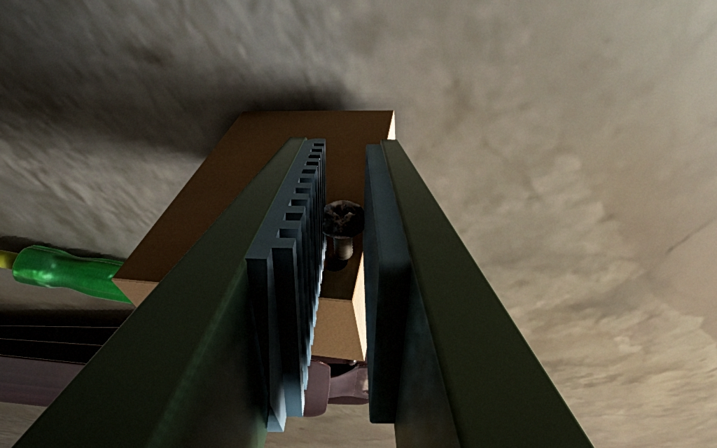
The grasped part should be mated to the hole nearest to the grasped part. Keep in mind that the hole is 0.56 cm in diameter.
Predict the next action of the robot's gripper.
Tilt the grasped part's rear end 6 deg left, pivoting on its leading end. Move the grasped part 2 mm left. Then guide it straight in.
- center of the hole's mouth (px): [335, 261]
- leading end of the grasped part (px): [343, 253]
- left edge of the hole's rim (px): [323, 264]
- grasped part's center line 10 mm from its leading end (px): [342, 222]
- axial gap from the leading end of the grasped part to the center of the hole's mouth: 2 mm
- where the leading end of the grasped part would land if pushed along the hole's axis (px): [344, 258]
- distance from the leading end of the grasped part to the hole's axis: 2 mm
